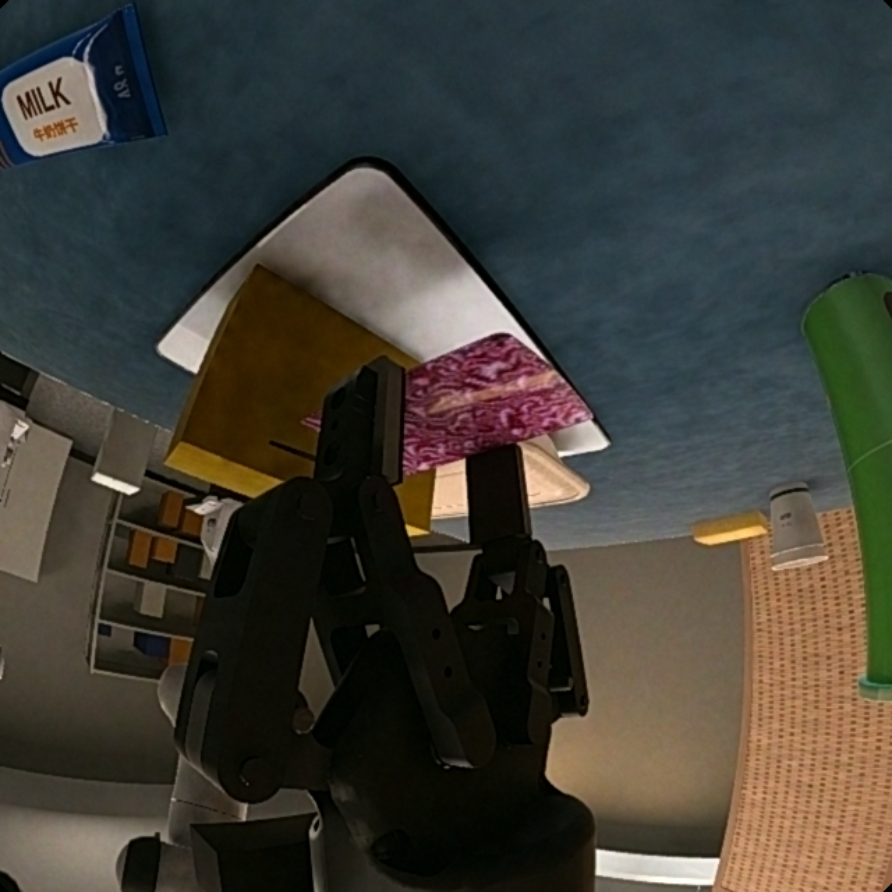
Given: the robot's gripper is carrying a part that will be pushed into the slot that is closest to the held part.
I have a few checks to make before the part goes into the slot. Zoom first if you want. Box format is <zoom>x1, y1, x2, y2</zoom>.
<zoom>120, 240, 630, 750</zoom>
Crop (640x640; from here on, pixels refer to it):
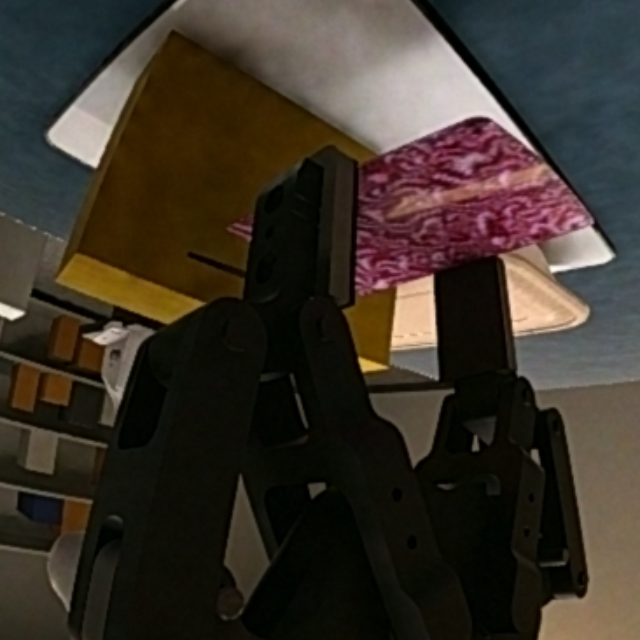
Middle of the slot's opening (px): [258, 280]
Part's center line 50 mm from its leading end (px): [419, 218]
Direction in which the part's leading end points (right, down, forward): [-0.77, 0.24, 0.59]
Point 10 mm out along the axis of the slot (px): [272, 274]
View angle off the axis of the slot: 33 degrees
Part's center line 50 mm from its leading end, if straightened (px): [408, 219]
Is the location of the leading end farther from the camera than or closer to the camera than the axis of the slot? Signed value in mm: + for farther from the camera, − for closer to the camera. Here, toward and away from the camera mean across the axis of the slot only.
-3
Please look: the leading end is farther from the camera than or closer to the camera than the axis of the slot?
Closer
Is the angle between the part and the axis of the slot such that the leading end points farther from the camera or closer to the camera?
Closer
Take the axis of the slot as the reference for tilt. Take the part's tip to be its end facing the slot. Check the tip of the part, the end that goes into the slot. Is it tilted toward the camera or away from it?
Toward the camera
